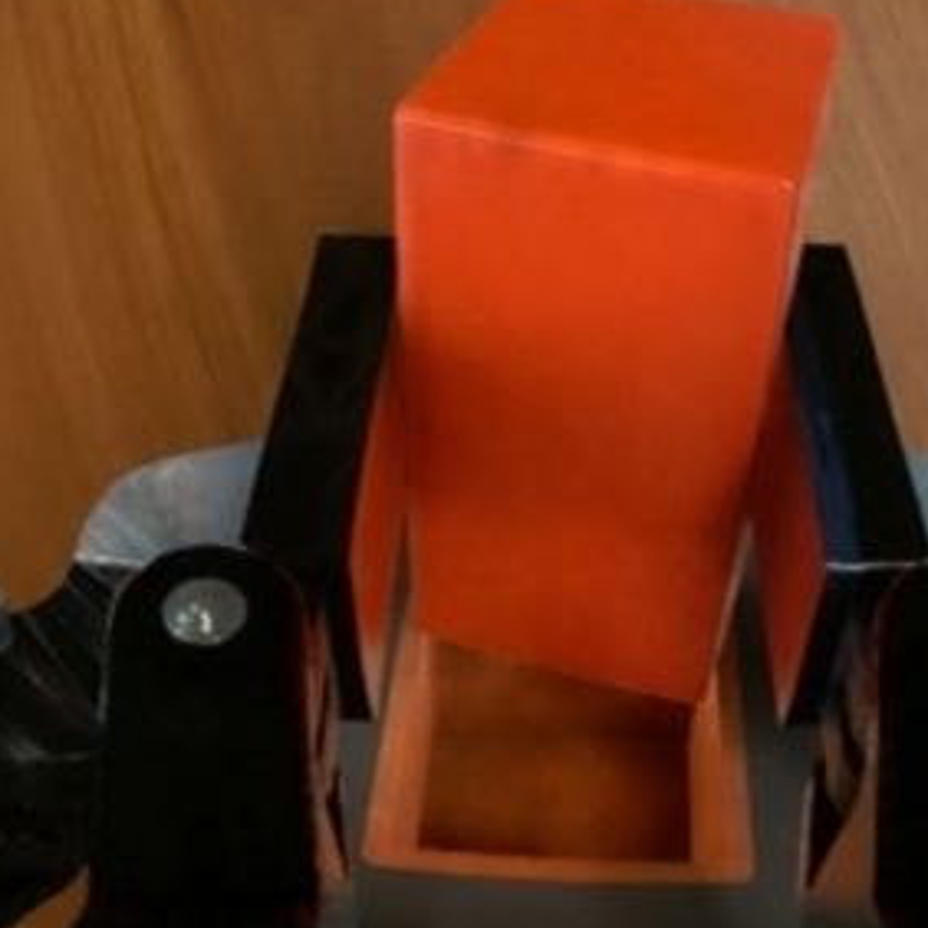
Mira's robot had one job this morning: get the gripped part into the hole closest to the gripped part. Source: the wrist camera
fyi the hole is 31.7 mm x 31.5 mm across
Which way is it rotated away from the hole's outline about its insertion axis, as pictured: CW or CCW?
CW
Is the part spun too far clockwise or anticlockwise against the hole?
clockwise
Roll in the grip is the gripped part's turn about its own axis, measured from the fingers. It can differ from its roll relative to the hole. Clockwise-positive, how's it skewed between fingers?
+18°
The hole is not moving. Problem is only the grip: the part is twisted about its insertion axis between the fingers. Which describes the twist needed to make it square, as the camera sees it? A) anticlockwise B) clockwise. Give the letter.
A
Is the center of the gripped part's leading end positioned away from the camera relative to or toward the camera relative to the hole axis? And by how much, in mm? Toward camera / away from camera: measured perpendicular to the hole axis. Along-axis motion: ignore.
away, 14.0 mm
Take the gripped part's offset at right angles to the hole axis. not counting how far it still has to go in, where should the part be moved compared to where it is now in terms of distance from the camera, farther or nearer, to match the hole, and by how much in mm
nearer, 14.0 mm
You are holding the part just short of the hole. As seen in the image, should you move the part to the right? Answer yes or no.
No
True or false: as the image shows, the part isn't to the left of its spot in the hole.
True
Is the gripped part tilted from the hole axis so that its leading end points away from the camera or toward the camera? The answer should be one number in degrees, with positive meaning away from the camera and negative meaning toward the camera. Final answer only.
1
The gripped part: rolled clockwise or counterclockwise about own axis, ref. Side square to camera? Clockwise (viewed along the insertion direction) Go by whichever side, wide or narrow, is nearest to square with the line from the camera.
clockwise
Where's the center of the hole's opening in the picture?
(564, 729)
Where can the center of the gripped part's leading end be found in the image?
(596, 570)
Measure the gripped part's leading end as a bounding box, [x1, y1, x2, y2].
[411, 448, 760, 711]
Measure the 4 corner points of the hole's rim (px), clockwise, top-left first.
(427, 605), (712, 621), (727, 862), (389, 845)
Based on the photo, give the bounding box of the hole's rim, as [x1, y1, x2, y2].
[389, 605, 727, 862]
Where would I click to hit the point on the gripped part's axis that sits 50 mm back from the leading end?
(630, 165)
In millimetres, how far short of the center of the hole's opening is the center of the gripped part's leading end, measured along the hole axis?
10.4 mm
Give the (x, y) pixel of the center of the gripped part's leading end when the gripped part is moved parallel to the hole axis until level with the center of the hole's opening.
(590, 630)
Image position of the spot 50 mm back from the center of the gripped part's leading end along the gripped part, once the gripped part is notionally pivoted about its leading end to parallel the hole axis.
(632, 159)
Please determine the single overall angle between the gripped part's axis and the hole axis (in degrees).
1°
